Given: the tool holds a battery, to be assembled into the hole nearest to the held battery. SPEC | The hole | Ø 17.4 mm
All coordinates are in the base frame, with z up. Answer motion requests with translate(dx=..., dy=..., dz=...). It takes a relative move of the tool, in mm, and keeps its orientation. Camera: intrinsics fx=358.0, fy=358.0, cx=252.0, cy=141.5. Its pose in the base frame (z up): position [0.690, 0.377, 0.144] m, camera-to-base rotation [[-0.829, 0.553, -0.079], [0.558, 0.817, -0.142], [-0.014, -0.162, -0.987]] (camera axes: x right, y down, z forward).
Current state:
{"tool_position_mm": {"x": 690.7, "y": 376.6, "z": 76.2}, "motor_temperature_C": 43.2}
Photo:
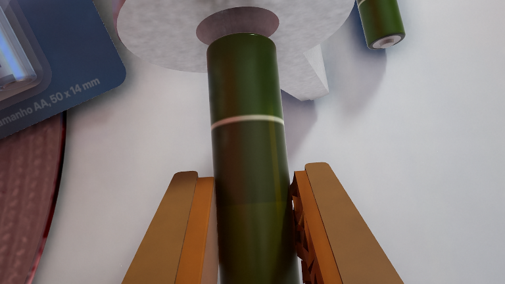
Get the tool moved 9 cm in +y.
translate(dx=0.0, dy=90.0, dz=0.0)
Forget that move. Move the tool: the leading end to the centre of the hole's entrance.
translate(dx=-1.2, dy=-2.9, dz=-0.6)
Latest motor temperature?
43.2 C
